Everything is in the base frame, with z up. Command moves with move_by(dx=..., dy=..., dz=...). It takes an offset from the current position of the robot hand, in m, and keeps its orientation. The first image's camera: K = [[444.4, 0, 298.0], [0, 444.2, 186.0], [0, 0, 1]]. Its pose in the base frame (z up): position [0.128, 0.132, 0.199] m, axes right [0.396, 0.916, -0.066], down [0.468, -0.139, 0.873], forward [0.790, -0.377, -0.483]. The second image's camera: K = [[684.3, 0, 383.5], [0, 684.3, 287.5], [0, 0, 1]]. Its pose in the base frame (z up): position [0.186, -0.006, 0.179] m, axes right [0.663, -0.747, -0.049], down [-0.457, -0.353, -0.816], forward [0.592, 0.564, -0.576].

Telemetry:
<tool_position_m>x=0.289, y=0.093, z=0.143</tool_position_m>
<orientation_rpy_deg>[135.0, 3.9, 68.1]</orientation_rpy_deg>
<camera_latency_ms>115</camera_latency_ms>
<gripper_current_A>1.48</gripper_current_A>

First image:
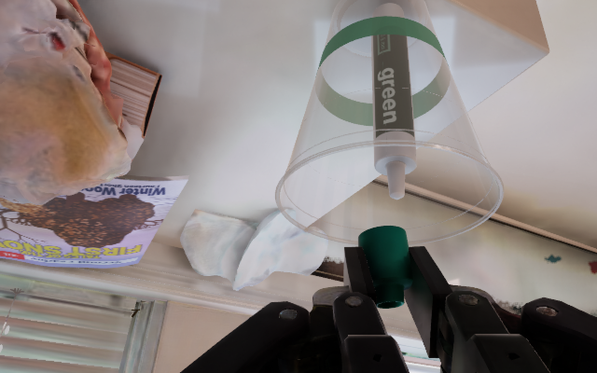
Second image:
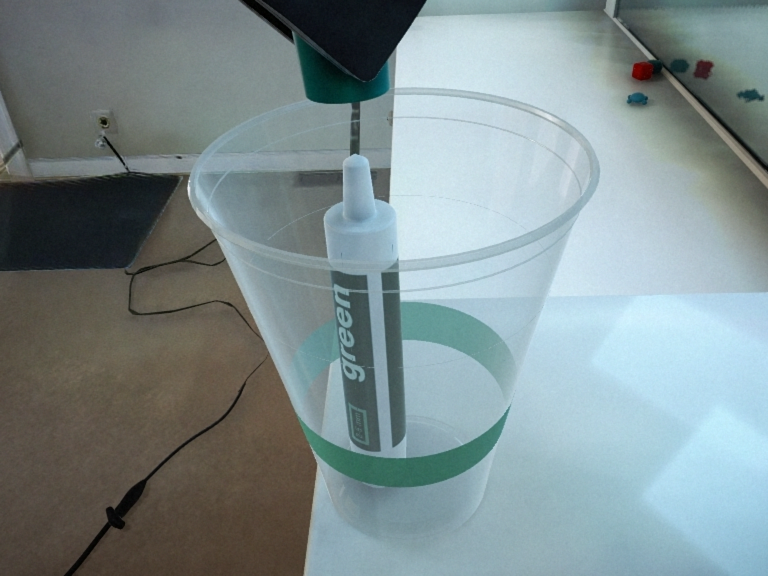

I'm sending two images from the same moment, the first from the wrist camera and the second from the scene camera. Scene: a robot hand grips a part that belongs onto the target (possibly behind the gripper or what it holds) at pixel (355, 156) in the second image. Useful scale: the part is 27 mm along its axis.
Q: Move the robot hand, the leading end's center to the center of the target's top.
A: move_by(dx=0.006, dy=0.005, dz=-0.018)
